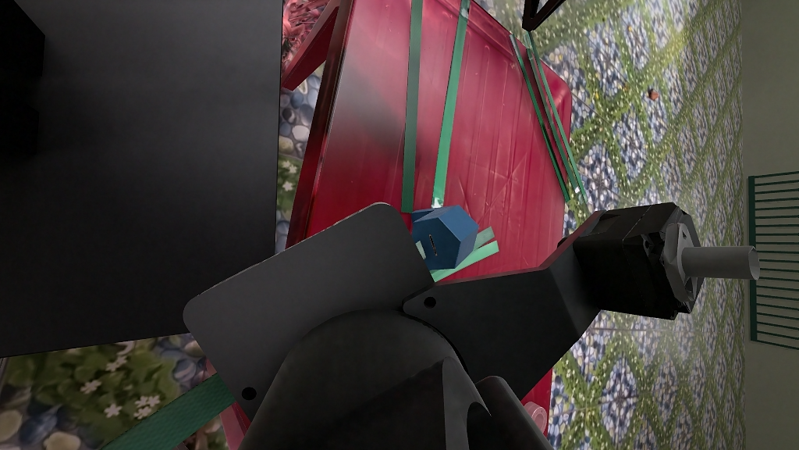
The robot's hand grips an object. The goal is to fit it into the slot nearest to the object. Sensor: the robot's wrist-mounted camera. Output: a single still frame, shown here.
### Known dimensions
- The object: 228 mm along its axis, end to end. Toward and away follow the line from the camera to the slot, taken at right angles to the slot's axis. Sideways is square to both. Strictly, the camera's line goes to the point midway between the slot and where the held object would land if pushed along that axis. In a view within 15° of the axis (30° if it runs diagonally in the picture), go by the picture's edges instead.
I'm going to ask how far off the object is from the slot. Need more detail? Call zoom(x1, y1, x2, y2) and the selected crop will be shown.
zoom(370, 210, 470, 310)
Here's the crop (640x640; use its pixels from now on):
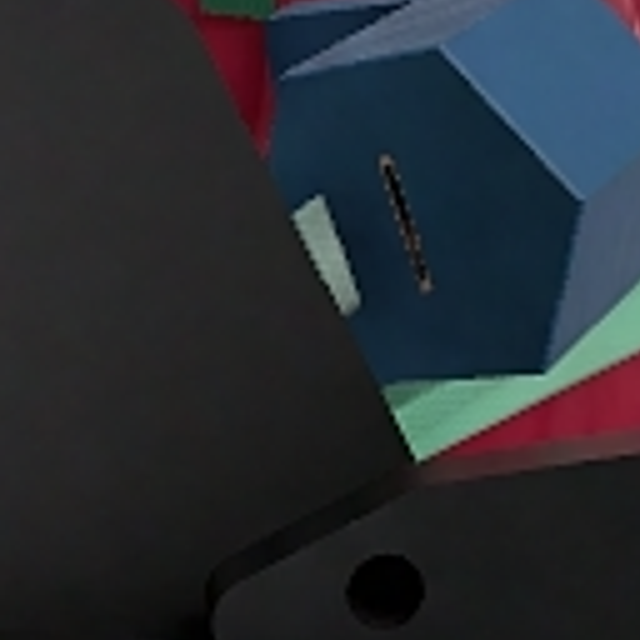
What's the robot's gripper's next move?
Shift the object 2.4 mm toward the bottom of the picture and 3.1 mm to the near side. Then push it straight in.
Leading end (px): [341, 249]
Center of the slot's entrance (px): [406, 224]
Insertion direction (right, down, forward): [0.58, -0.31, 0.75]
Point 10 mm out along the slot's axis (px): [369, 251]
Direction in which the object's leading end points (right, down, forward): [0.59, -0.30, 0.75]
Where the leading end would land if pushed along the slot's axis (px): [381, 220]
